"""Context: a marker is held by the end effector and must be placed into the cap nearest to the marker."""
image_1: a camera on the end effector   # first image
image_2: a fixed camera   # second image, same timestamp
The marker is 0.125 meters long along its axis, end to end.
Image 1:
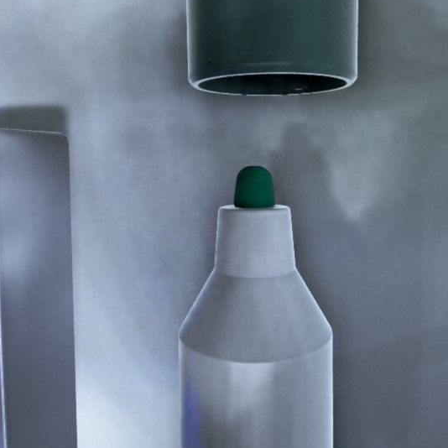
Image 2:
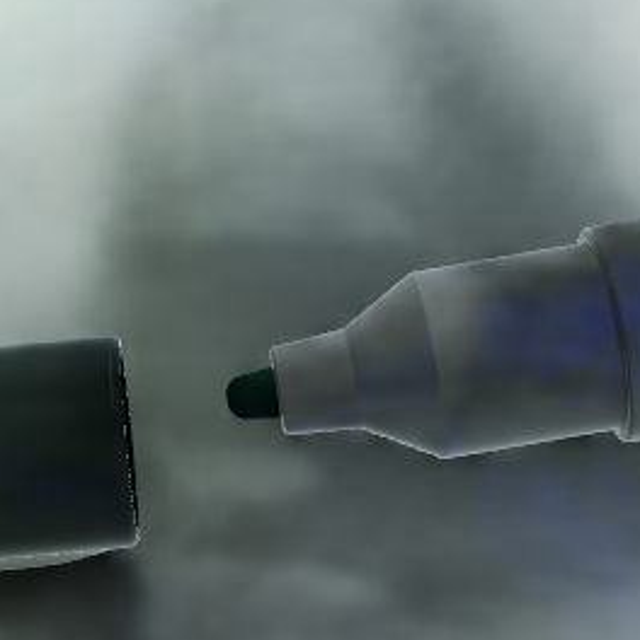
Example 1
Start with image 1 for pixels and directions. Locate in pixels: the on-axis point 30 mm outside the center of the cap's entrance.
(273, 362)
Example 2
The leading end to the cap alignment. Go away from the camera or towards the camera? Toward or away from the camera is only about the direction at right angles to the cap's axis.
Away
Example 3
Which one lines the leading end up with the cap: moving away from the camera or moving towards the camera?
Away
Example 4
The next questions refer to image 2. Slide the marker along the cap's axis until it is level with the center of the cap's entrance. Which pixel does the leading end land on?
(125, 410)
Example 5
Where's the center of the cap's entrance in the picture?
(129, 439)
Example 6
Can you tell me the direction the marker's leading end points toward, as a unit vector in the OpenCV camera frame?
[-0.99, 0.17, 0.01]
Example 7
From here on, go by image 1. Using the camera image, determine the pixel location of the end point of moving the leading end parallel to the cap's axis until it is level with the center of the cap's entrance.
(253, 81)
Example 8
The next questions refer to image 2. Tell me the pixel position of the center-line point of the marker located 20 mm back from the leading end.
(476, 357)
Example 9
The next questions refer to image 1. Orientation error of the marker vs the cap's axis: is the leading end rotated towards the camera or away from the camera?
Away
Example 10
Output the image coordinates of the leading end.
(253, 165)
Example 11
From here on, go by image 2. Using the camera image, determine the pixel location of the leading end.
(226, 400)
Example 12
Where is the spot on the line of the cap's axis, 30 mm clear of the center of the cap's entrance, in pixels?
(500, 402)
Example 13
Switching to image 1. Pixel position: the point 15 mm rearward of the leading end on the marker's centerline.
(255, 317)
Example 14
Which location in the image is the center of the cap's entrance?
(271, 86)
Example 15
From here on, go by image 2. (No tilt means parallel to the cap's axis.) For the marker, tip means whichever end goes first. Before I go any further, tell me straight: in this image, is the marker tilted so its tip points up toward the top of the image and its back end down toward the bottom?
No
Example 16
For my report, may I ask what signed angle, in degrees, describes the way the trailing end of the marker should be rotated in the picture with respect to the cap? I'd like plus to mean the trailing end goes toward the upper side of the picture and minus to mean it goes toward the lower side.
-4°
